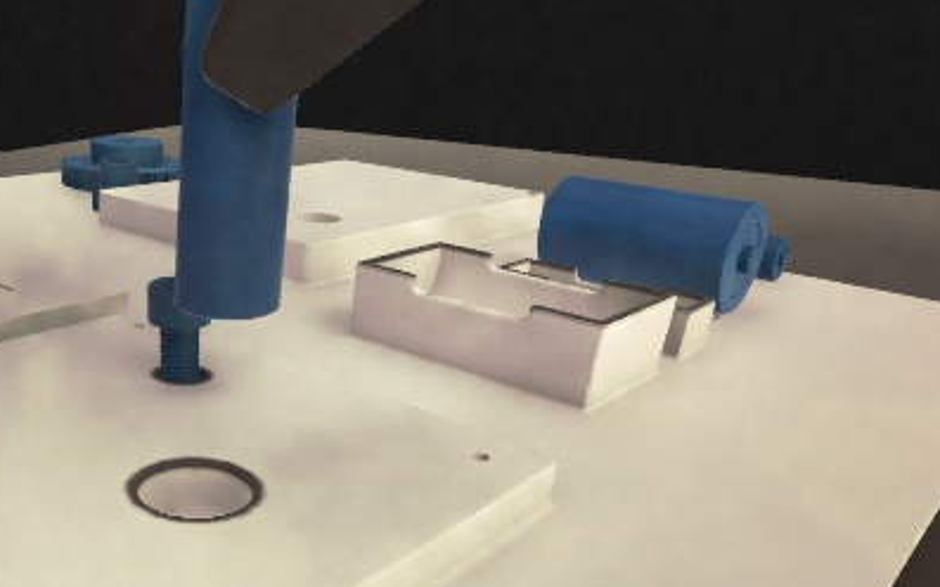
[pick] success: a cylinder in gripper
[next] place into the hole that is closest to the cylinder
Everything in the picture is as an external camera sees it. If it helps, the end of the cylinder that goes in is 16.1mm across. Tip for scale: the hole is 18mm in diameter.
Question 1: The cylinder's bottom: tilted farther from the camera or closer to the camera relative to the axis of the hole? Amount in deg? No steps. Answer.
0 deg
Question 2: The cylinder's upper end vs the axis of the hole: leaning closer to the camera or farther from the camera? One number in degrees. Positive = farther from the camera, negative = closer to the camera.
0
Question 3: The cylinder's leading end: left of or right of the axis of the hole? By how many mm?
3.9 mm right
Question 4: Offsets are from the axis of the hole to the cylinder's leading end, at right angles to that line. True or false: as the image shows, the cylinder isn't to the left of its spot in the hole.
True
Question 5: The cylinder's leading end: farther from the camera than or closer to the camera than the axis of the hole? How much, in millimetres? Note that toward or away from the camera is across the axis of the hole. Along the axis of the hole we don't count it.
4.3 mm farther
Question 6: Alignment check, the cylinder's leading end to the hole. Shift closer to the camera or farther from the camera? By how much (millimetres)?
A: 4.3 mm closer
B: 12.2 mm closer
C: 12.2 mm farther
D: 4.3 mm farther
A
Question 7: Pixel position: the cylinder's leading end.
(227, 308)
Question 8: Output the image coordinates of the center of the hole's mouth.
(195, 488)
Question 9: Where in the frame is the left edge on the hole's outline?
(137, 486)
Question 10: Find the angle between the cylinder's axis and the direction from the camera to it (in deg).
73
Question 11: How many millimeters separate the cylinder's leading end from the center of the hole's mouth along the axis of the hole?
28.2 mm
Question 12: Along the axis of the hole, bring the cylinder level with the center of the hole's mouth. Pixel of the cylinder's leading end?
(220, 476)
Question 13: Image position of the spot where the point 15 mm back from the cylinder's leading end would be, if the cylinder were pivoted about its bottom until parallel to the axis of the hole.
(231, 207)
